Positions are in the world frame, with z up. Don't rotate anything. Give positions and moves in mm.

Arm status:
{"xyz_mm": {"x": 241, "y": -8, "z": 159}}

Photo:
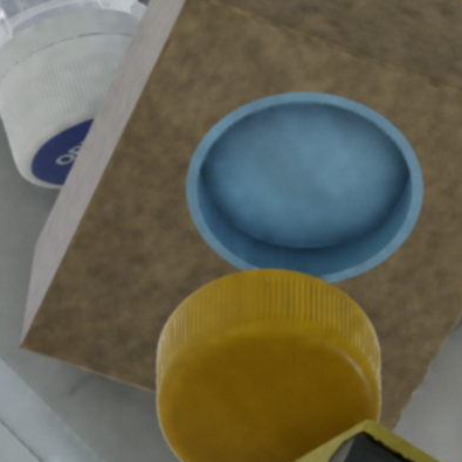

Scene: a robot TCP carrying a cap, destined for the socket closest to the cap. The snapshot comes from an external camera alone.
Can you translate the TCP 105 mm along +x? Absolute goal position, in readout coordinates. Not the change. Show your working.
Now at {"x": 241, "y": -8, "z": 159}
Move by {"x": 105, "y": 0, "z": 0}
x: 241 + 105 = 346
y: -8 + 0 = -8
z: 159 + 0 = 159
Final answer: {"x": 346, "y": -8, "z": 159}
